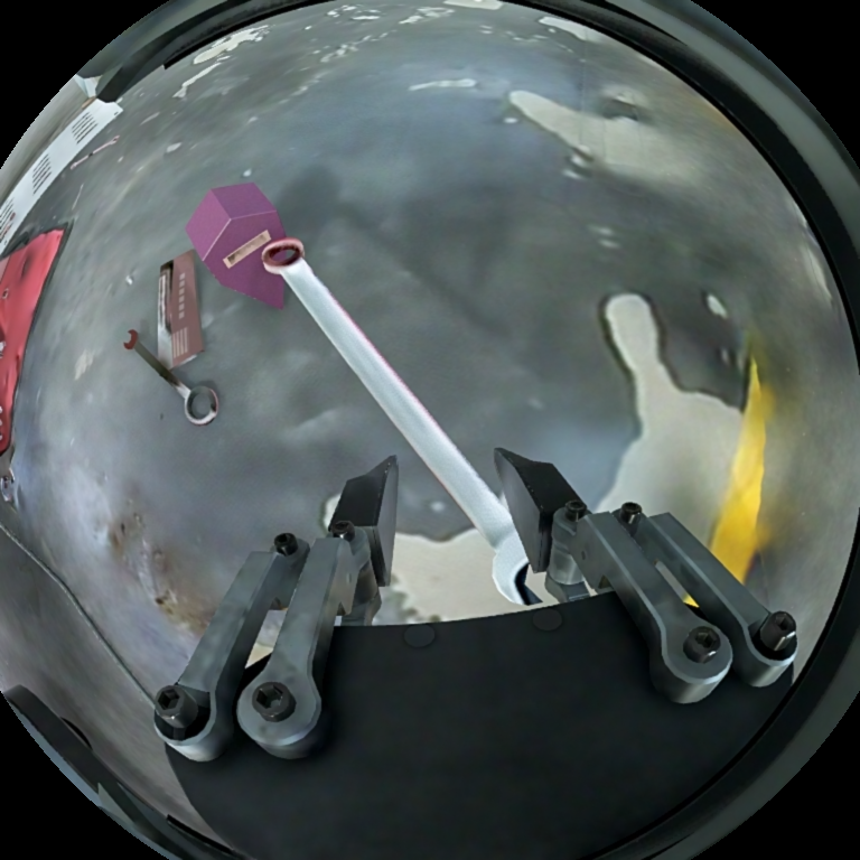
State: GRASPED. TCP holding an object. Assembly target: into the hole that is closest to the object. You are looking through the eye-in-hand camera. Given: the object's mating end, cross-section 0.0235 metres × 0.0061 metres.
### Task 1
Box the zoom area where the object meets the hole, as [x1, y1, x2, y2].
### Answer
[180, 140, 390, 350]
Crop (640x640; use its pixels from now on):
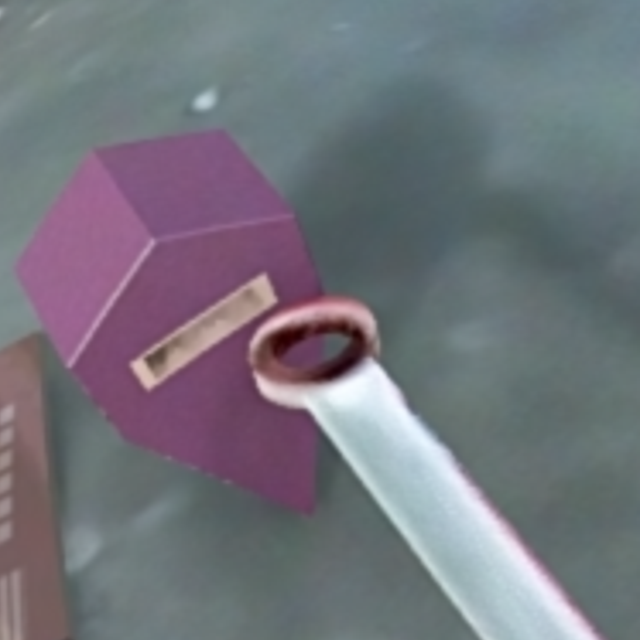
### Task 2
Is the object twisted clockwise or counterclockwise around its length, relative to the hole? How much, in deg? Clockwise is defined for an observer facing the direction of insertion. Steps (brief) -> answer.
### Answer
Across its leading end, its midline runs from (264, 332) to (315, 305)
Matched to the hole, that would run from (265, 334) to (314, 303)
So it's rolled about 7° clockwise
So: 7° clockwise
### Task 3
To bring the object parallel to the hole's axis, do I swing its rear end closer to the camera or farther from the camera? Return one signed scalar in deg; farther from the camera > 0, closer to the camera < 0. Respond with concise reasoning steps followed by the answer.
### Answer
If it were straight, the object would be seen about 50° from end-on
It's seen about 41° from end-on
Its rear end leans 50 - 41 = 9° closer to the camera, so its leading end points farther from the camera
So: +9
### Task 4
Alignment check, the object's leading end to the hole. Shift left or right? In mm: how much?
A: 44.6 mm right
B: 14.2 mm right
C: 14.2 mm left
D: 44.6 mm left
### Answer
C
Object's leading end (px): (289, 319)
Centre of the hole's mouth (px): (204, 331)
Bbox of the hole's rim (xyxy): [142, 282, 265, 380]
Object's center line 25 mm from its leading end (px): (345, 388)
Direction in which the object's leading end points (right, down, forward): [-0.62, -0.77, 0.17]
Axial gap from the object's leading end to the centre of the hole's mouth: 12.0 mm
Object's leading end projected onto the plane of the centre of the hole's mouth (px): (263, 284)
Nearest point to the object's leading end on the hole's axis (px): (229, 367)
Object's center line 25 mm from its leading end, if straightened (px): (352, 400)
